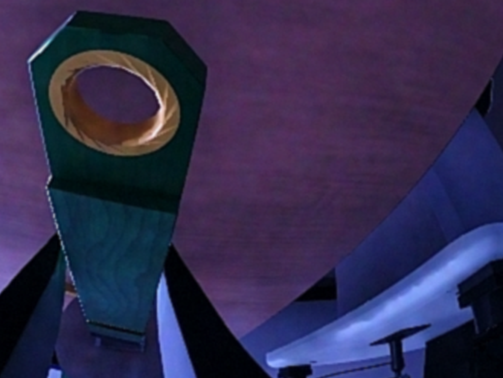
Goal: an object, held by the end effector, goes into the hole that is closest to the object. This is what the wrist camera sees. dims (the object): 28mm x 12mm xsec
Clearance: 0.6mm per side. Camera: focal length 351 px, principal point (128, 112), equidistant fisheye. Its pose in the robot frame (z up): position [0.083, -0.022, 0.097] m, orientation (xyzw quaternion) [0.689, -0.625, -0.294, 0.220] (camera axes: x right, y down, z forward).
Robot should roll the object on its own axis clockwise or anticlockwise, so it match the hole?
anticlockwise

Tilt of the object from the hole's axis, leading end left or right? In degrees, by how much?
6° left

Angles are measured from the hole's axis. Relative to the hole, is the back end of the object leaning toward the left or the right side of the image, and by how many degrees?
Toward the right side, 6 degrees

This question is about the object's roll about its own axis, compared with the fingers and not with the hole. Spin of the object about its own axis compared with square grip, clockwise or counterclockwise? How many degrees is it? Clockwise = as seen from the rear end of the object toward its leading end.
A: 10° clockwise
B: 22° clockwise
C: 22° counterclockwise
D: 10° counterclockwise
A

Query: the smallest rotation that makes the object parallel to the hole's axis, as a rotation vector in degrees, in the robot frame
[0, -1, 6]

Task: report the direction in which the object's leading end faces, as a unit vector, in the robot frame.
[-1.00, -0.03, 0.02]

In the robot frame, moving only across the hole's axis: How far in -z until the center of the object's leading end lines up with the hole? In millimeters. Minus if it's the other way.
-1
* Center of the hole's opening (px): (120, 338)
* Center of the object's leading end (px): (117, 332)
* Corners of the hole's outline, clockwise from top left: (98, 325), (145, 331), (143, 351), (94, 345)
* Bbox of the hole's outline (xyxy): [94, 325, 145, 351]
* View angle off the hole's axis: 12°
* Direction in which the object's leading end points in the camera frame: [-0.02, 0.75, 0.66]
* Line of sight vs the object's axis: 13°
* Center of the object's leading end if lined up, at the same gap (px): (117, 333)
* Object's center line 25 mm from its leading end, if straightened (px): (112, 322)
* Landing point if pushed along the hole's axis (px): (120, 337)
